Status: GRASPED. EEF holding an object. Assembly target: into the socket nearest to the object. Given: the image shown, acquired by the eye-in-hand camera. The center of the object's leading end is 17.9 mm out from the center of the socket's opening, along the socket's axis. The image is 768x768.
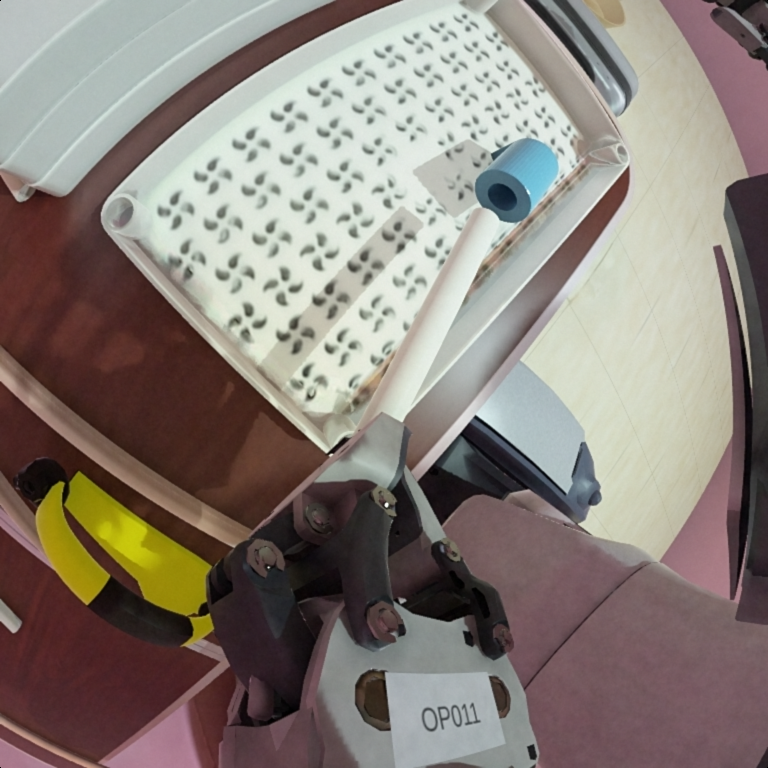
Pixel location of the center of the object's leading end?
(485, 218)

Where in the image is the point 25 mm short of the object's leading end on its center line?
(467, 252)

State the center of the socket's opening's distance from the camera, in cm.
20.9 cm

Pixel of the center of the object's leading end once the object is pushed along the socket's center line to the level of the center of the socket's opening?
(499, 201)

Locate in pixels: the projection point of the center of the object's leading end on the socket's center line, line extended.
(487, 214)

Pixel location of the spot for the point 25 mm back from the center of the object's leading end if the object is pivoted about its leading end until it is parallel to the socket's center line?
(461, 246)

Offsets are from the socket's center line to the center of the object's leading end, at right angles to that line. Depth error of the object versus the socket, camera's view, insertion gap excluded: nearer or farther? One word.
farther

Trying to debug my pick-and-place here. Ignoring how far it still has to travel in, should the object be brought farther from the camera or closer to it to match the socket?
Closer

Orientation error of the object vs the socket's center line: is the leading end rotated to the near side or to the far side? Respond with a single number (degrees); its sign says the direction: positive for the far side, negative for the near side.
-3

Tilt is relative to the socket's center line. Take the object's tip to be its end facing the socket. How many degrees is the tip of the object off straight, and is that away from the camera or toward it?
3°, toward the camera

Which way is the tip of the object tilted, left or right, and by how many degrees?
Left, 10 degrees

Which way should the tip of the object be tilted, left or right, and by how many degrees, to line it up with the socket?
Right, 10 degrees
